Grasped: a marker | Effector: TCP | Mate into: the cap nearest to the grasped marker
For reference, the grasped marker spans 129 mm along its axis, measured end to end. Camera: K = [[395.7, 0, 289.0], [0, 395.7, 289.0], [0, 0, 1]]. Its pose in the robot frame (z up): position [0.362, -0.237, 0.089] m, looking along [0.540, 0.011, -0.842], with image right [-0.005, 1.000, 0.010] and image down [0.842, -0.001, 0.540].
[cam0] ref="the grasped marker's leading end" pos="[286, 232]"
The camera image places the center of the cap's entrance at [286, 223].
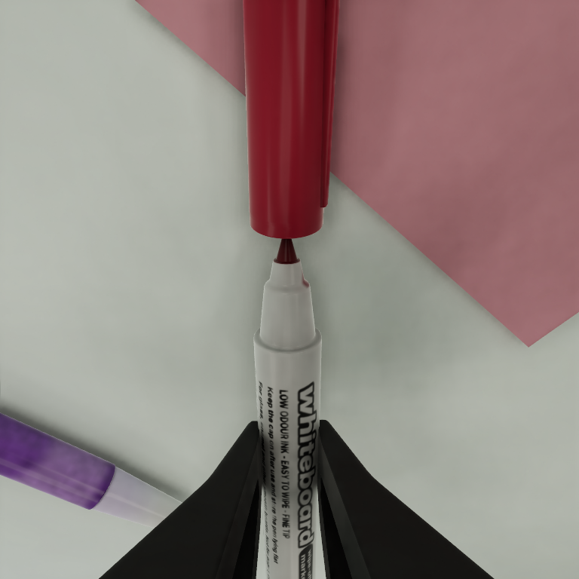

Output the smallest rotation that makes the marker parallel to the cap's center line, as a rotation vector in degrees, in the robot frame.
[0, 11, -1]
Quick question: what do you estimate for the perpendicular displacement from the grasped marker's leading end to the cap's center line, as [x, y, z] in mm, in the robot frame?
[0.0, 0.0, 0.0]
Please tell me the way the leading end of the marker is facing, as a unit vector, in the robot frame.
[-0.98, -0.01, -0.18]
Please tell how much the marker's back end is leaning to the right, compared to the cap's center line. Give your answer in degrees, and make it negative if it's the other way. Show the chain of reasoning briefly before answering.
Leading end at [286, 232]
50 mm back along its center line: [288, 418]
If it were straight, that would be at [286, 393]
The difference has a component of 2.1 px to the right
At about 3.64 px/mm, that's 2.1 / 3.64 = 0.6 mm
Its back end leans asin(0.6 / 50) = 1° that way, so its leading end points to the left
Answer: 1
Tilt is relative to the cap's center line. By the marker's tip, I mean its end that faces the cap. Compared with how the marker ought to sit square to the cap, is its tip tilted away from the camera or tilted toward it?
Away from the camera
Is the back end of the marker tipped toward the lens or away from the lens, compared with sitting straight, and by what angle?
Toward the lens, 11°
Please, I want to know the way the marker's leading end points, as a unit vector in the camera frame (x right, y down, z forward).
[-0.01, -0.93, -0.38]
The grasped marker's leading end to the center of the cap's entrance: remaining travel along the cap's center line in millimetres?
2.2 mm
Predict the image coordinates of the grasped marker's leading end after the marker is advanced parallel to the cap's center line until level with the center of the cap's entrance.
[286, 223]
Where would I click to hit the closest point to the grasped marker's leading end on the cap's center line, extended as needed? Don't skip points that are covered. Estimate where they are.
[286, 232]
